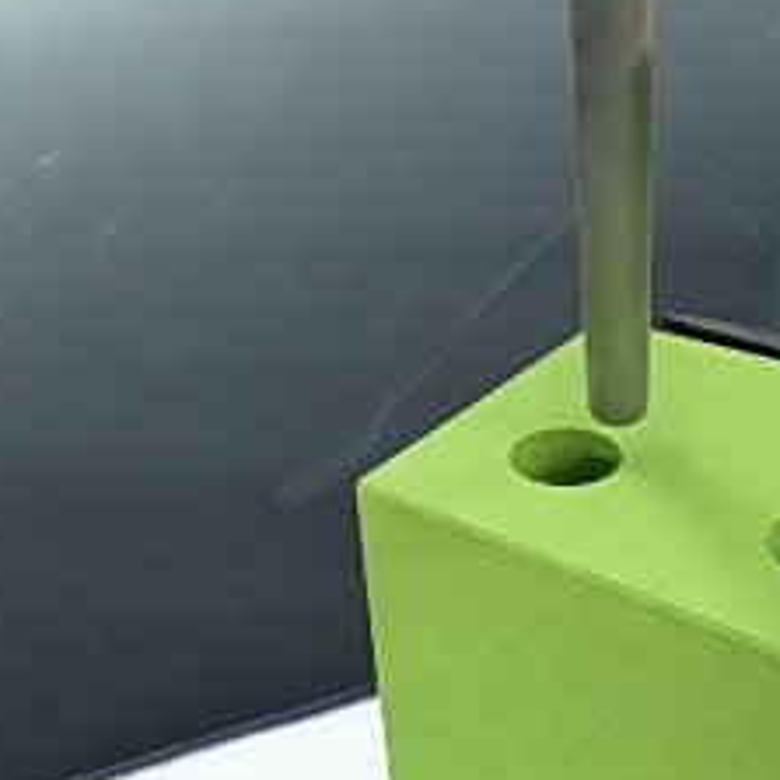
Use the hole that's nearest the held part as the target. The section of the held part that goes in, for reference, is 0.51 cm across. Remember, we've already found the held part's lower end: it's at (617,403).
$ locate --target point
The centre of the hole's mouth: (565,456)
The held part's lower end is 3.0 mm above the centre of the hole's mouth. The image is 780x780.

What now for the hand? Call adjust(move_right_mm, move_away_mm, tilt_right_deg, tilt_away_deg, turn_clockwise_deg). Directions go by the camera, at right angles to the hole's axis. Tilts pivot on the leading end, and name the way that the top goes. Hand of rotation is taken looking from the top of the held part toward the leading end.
adjust(-4.3, -3.1, 0, 24, 0)

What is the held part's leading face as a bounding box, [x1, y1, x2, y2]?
[586, 379, 649, 428]

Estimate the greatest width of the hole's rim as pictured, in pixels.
115

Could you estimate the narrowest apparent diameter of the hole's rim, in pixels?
58

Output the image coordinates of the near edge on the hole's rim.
(565,486)

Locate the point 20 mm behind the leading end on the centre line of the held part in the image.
(616,228)

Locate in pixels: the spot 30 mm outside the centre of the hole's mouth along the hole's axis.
(551,92)

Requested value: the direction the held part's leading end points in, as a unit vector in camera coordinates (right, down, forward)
[0.15, 0.68, 0.72]

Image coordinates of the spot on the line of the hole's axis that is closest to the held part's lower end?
(564,423)

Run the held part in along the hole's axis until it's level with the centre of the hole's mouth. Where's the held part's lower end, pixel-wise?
(618,436)
